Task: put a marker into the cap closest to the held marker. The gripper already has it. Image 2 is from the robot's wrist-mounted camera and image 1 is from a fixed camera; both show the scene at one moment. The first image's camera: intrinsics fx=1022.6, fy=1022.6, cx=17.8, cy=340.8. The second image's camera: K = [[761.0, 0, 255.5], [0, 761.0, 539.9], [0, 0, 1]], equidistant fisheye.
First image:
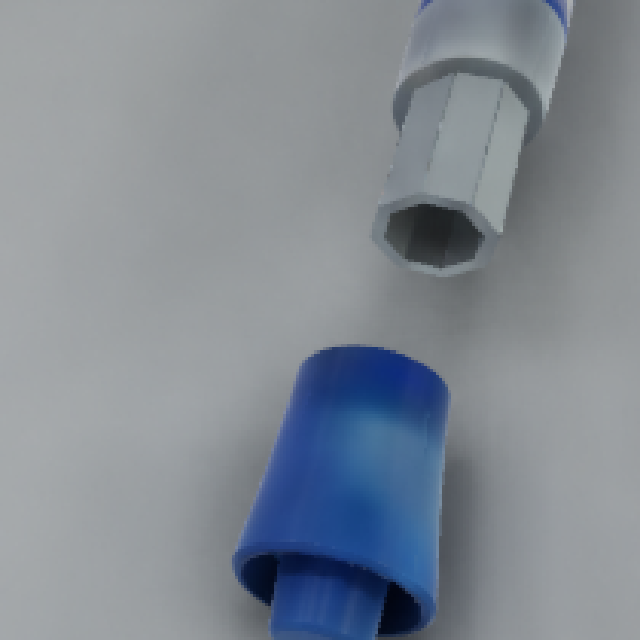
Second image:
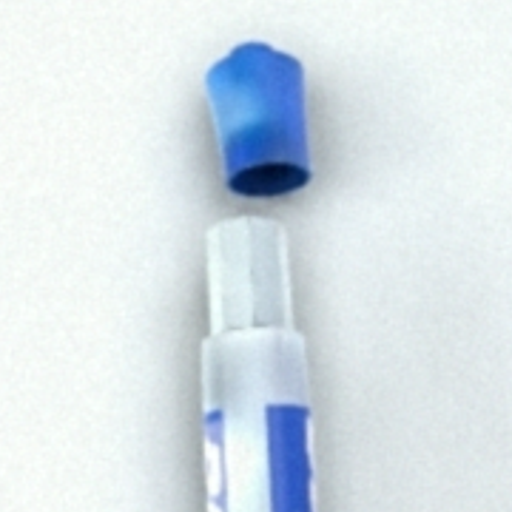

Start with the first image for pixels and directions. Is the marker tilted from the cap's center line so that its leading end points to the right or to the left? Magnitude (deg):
left, 3°

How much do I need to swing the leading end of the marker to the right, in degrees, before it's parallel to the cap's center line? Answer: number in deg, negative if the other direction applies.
3

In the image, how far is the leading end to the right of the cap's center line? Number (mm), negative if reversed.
3.0

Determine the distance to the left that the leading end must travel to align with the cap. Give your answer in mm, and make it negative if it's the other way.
3.0

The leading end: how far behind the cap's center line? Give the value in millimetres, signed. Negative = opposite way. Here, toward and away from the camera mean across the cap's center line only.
-10.2

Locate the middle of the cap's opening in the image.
[371, 390]

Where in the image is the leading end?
[432, 237]

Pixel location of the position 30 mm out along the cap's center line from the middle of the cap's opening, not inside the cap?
[413, 186]

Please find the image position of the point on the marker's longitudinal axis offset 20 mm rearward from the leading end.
[468, 106]

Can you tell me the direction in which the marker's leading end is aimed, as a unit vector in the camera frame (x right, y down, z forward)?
[-0.39, 0.79, -0.47]

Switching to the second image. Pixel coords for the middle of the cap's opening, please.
[268, 180]

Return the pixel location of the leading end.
[246, 230]

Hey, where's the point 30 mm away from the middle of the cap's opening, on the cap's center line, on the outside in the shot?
[288, 335]

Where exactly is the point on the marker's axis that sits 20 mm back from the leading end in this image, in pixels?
[253, 346]

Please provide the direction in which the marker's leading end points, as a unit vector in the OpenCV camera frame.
[-0.05, -1.00, -0.03]

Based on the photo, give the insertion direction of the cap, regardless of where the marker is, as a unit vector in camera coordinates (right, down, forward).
[-0.11, -0.99, -0.02]

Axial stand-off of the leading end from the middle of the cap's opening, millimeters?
13.4 mm

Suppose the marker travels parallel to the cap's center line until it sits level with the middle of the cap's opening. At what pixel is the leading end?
[238, 160]

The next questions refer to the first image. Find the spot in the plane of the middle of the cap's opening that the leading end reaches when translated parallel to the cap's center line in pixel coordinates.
[412, 339]
